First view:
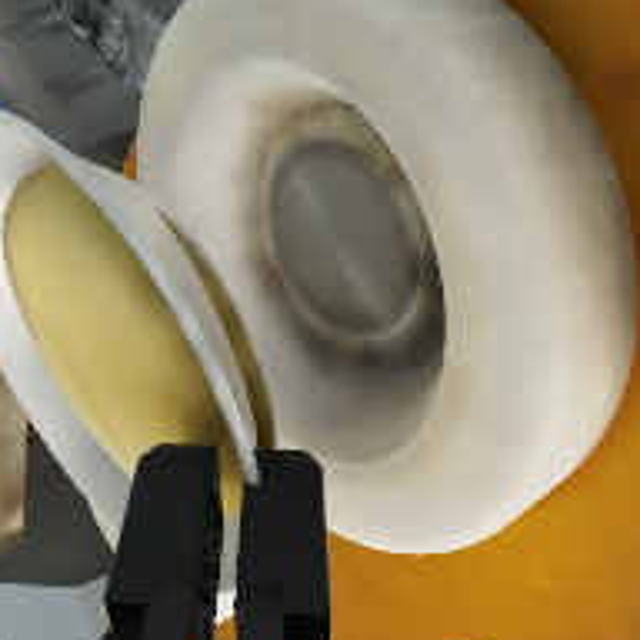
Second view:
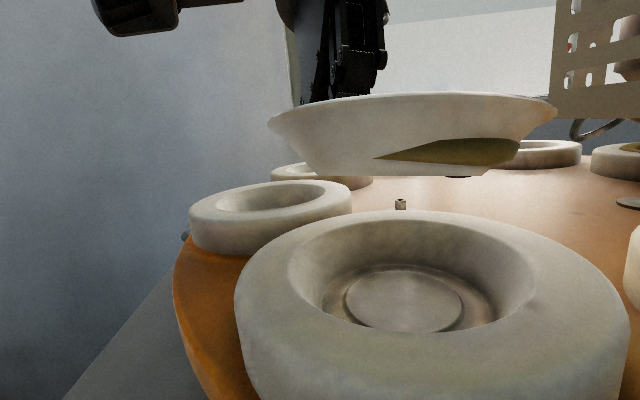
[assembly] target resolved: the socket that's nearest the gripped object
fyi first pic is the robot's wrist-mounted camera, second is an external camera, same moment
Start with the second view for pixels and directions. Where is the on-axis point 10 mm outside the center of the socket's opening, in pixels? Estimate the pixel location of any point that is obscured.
(398, 227)
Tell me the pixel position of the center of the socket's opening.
(399, 256)
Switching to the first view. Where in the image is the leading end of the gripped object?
(152, 312)
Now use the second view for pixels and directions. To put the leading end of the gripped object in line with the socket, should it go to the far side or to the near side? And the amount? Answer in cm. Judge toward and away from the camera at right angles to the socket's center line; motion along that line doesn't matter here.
0.05 cm to the near side
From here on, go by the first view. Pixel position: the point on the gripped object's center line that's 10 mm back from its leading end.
(98, 344)
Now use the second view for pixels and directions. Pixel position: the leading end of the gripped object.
(394, 175)
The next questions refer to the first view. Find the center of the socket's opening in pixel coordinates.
(281, 266)
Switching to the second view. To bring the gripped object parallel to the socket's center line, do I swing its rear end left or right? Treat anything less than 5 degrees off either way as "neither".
neither
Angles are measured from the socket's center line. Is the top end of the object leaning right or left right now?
Right
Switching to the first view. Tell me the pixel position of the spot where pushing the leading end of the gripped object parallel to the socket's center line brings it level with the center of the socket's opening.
(284, 267)
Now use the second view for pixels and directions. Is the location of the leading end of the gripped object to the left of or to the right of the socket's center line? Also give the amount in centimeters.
0.06 cm left
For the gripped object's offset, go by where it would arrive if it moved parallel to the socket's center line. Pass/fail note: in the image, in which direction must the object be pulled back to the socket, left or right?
Right
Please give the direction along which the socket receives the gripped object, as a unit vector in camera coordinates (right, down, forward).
[0.10, 0.96, 0.26]
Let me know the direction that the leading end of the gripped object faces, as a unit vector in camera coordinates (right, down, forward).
[0.00, 1.00, 0.09]
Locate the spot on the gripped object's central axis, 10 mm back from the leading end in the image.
(395, 141)
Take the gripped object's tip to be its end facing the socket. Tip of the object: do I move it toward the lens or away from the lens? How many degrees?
Away from the lens, 11°
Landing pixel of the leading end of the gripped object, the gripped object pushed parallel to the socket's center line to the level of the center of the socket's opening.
(397, 255)
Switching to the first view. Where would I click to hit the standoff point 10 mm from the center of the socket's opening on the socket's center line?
(235, 282)
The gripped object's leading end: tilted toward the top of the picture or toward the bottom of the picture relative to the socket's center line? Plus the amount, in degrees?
12 degrees up
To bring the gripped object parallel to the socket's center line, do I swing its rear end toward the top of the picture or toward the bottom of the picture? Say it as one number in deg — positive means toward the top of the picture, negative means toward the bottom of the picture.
12
